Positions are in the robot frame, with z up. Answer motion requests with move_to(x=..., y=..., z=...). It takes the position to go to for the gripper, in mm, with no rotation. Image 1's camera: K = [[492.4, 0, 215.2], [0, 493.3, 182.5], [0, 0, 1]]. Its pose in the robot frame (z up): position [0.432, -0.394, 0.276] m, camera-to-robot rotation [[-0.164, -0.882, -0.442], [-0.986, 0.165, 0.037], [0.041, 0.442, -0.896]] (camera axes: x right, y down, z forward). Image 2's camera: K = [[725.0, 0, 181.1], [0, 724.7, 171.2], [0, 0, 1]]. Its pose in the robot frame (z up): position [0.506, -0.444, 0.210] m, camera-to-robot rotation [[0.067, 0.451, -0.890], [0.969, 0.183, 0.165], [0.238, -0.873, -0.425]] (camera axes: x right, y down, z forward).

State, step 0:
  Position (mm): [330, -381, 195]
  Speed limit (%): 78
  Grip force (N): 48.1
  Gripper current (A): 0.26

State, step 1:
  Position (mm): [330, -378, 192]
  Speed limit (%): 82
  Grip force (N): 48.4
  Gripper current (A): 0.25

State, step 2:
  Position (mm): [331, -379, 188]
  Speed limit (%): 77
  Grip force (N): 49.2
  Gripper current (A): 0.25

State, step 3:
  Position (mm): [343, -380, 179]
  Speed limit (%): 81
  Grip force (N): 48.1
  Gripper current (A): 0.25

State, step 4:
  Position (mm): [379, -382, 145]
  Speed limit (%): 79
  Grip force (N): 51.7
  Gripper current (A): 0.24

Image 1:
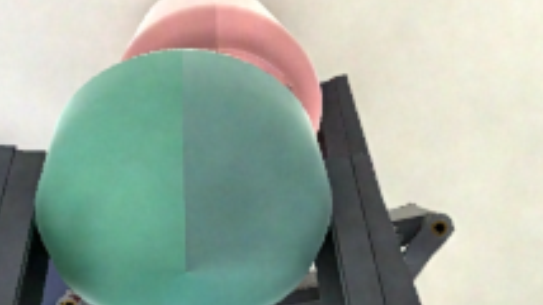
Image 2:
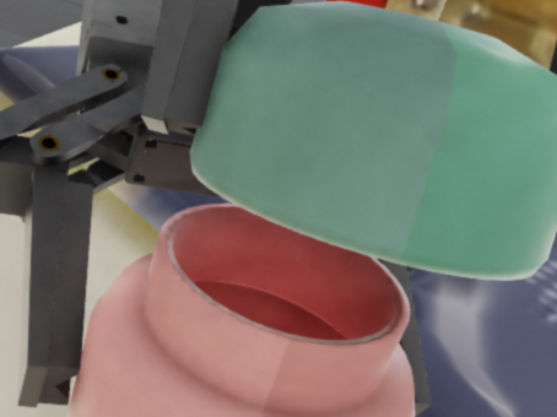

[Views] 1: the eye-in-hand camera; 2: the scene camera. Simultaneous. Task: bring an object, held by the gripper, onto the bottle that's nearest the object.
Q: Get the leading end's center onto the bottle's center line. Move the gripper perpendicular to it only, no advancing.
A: move_to(x=377, y=-392, z=145)
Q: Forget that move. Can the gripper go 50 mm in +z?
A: move_to(x=379, y=-382, z=195)
